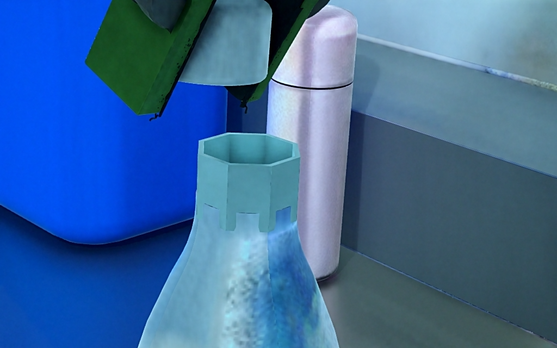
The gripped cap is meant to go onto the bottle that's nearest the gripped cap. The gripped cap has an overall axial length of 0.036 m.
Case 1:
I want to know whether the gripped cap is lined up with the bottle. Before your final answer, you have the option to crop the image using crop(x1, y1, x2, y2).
crop(30, 0, 330, 300)
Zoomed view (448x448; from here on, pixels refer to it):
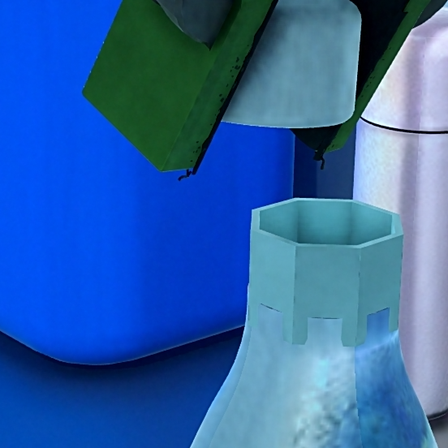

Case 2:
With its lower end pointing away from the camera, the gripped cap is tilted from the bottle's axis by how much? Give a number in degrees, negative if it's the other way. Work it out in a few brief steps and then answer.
If it were straight, the gripped cap would be seen about 75° from end-on
It's seen about 80° from end-on
Its back end leans 80 - 75 = 5° away from the camera, so its lower end points towards the camera
Answer: -5

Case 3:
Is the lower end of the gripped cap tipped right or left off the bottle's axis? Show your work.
Lower end at (256, 110)
10 mm back along its center line: (261, 55)
If it were straight, that would be at (258, 55)
The difference has a component of 3.1 px right
At about 5.63 px/mm, that's 3.1 / 5.63 = 0.6 mm
Its back end leans asin(0.6 / 10) = 3° that way, so its lower end points left
Answer: left

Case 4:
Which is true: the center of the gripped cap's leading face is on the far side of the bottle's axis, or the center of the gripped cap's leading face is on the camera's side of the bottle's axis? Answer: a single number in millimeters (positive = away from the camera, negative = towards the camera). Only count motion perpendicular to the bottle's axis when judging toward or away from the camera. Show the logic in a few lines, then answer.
Lower end at (256, 110), bottle at (326, 221)
Gap along the axis ≈ 18.8 mm
Pushed straight on, it lands at (254, 209)
Its miss has a component of 9.5 px away from the camera
Scale that way ≈ 1.76 px/mm
Offset = 9.5 / 1.76 = 5.4 mm
Answer: +5.4

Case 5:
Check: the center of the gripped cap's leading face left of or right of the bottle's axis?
left

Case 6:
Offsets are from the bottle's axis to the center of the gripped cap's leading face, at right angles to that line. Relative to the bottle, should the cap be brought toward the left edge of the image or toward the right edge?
It should be brought toward the right edge.

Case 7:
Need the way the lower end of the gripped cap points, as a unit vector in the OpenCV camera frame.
[-0.10, 0.96, 0.26]

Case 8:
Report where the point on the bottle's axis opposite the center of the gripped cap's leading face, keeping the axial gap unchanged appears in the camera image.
(331, 121)
